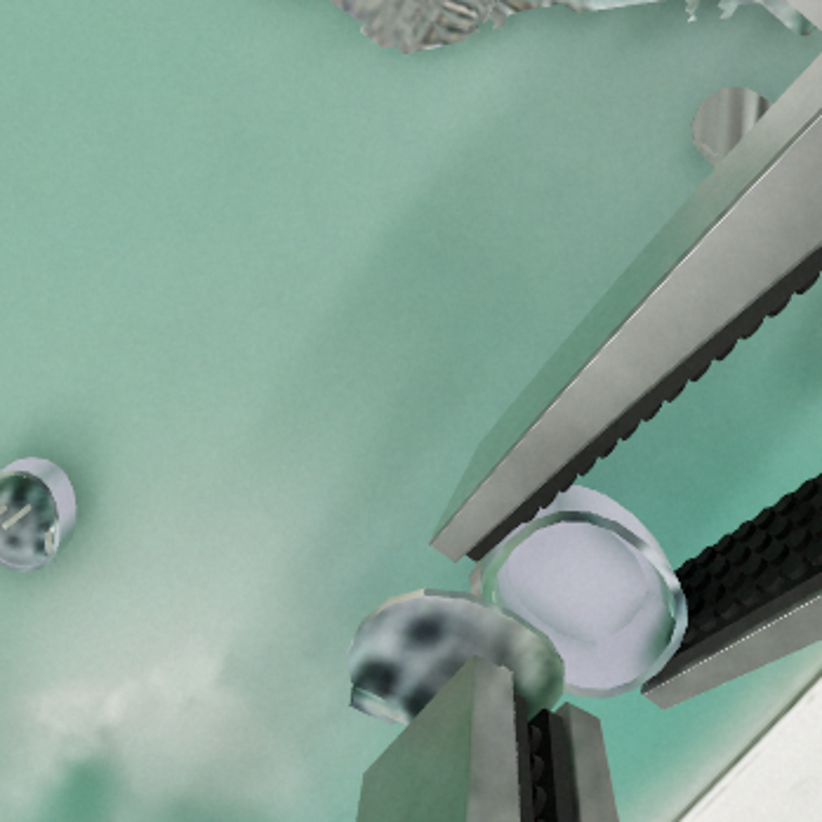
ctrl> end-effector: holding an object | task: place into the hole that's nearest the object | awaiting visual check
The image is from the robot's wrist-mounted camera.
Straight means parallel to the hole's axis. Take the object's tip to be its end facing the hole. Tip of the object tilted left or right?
Right

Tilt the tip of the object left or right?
Left

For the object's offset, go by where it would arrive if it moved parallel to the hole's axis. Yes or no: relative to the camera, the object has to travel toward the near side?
No

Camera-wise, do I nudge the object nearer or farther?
farther

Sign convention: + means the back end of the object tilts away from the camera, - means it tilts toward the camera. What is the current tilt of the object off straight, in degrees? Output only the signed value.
+18

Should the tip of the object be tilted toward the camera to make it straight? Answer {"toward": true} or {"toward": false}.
{"toward": false}

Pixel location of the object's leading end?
(457,667)

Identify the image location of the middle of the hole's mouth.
(587,607)

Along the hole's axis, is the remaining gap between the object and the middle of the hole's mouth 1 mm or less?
No

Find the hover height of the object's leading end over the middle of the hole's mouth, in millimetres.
19.1

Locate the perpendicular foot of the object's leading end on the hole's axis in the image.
(605,673)

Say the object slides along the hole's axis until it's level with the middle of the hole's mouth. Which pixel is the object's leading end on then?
(458,602)
